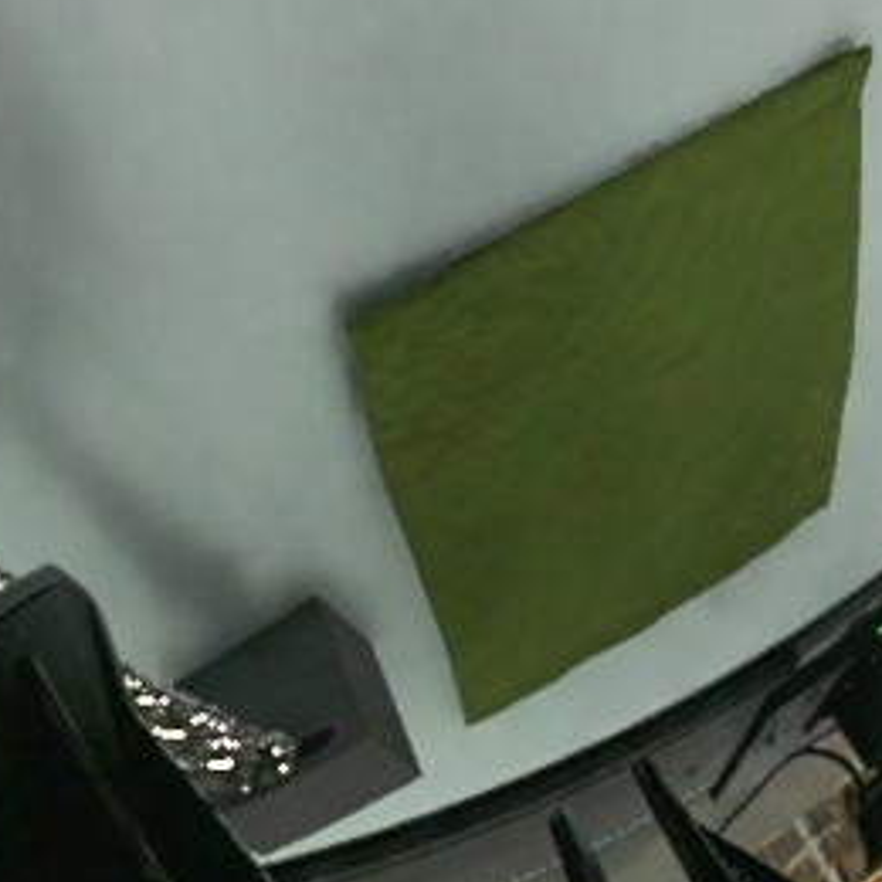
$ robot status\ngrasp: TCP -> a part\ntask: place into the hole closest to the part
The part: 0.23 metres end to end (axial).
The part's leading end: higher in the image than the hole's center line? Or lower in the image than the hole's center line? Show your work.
Leading end at (275, 779), hole at (292, 755)
Gap along the axis ≈ 0.8 mm
Pushed straight in, it lands at (277, 780)
Its miss has a component of 29.2 px toward the bottom of the picture
Scale that way ≈ 3.9 px/mm
Offset = 29.2 / 3.9 = 7.5 mm
Final answer: lower
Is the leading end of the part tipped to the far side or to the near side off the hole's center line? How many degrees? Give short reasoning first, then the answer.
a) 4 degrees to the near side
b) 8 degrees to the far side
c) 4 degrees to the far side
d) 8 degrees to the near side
Leading end at (275, 779)
50 mm back along its center line: (162, 716)
If it were straight, that would be at (152, 711)
The difference has a component of 11.4 px to the near side
At about 3.16 px/mm, that's 11.4 / 3.16 = 3.6 mm
Its rear end leans asin(3.6 / 50) = 4° that way, so its leading end points to the far side
Final answer: c
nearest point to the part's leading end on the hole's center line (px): (291, 754)
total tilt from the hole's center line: 4 degrees
